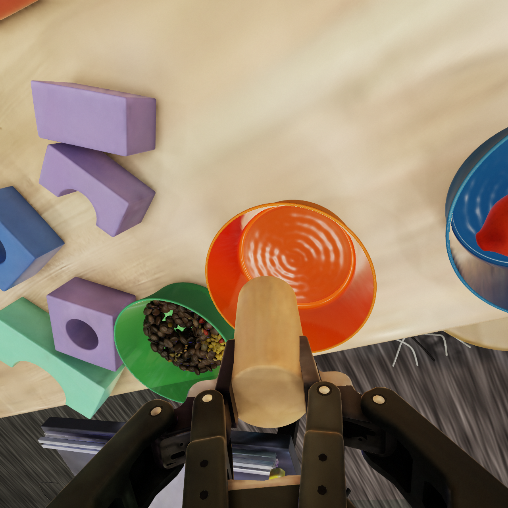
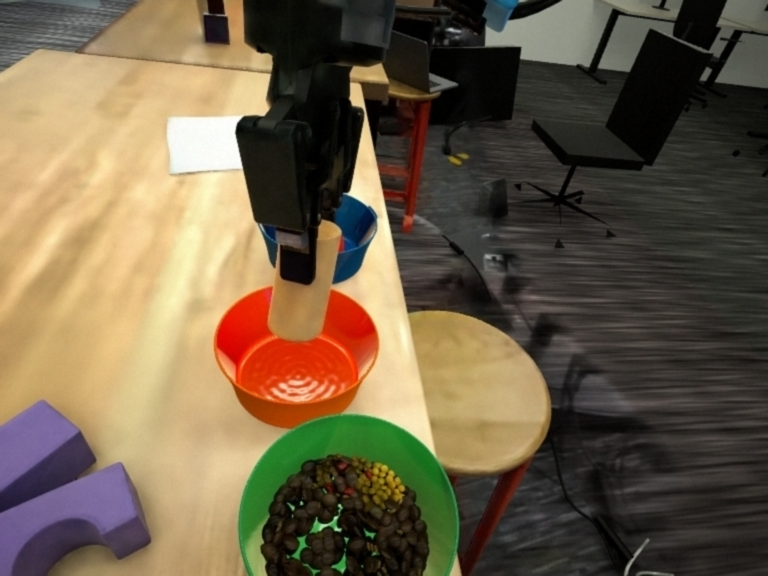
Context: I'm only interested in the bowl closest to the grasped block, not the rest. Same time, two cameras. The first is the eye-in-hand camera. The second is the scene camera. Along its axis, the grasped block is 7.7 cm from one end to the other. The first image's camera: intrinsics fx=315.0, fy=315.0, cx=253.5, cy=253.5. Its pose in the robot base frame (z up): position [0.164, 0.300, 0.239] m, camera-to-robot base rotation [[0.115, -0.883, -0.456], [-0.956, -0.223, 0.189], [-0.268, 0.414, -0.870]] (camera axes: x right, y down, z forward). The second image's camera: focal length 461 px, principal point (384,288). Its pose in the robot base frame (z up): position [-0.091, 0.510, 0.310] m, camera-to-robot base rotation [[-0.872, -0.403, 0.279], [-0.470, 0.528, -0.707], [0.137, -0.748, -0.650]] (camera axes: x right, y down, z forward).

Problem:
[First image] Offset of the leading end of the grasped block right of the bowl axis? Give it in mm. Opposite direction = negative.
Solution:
-7.9
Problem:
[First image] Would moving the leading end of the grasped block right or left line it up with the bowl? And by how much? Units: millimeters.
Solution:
7.9 mm right
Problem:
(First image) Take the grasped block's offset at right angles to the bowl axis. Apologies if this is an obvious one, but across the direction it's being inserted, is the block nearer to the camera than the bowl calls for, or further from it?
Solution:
further
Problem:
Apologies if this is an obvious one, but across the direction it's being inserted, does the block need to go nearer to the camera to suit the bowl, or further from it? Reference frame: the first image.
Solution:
nearer
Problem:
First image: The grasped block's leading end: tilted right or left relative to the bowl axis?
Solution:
left
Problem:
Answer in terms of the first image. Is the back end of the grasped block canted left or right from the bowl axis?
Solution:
right
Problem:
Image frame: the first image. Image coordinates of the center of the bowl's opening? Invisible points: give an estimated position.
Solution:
(285,286)
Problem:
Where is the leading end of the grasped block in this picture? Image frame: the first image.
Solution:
(267,300)
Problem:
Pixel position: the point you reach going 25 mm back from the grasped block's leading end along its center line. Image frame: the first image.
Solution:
(266,324)
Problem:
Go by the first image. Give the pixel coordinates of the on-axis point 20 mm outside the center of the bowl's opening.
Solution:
(279,302)
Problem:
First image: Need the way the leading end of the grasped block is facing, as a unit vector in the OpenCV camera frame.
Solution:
[0.05, -0.43, 0.90]
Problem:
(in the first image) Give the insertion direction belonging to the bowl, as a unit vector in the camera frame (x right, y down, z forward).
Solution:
[0.27, -0.41, 0.87]
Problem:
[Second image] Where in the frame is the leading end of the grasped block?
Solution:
(295,326)
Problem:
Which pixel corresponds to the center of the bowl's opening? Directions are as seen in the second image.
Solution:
(299,335)
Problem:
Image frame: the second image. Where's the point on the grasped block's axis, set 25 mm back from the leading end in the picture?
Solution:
(299,296)
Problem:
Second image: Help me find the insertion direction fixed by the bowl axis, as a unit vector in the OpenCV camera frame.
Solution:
[-0.14, 0.75, 0.65]
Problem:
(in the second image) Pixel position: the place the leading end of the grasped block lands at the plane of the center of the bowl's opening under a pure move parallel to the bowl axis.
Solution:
(294,343)
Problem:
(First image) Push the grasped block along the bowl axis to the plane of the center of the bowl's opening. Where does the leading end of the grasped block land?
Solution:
(273,286)
